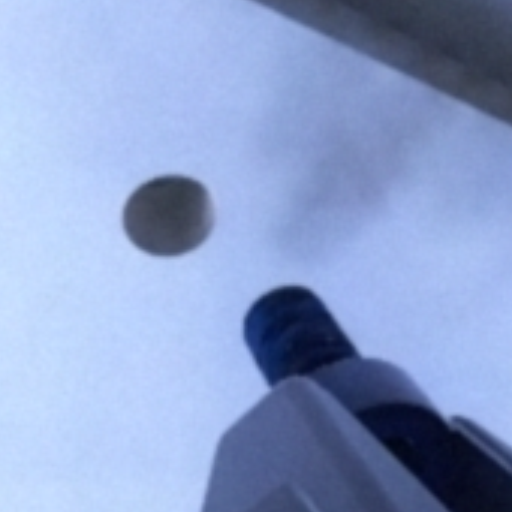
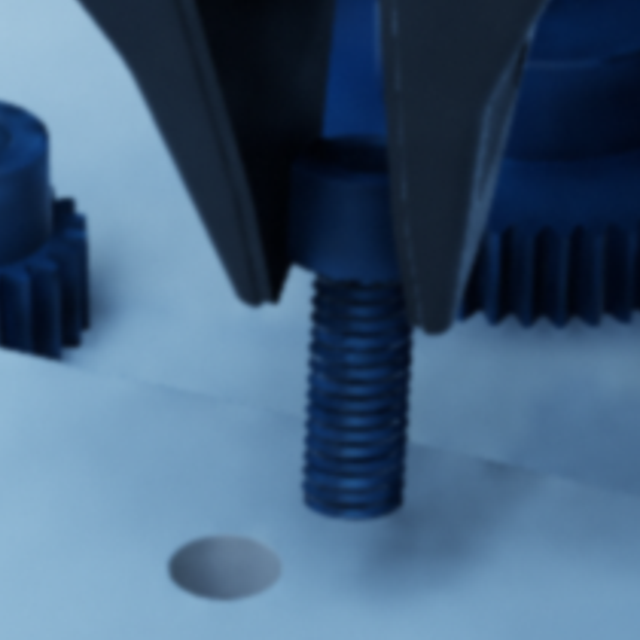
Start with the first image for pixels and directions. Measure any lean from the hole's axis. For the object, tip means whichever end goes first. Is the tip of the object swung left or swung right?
It's swung left.
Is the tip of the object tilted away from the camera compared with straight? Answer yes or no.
yes
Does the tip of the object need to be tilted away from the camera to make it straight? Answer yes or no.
no
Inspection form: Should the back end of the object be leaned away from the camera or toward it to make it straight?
The back end should be leaned 10° away from the camera.
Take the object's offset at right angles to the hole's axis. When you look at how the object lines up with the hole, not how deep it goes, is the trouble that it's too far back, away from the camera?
Yes
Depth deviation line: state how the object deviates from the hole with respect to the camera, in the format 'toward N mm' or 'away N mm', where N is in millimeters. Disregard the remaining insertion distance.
away 8.2 mm
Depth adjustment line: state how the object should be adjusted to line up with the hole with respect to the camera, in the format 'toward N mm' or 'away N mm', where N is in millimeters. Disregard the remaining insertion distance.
toward 8.2 mm
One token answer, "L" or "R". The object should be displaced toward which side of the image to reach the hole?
L
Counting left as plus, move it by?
7.7 mm
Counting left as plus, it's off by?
-7.7 mm
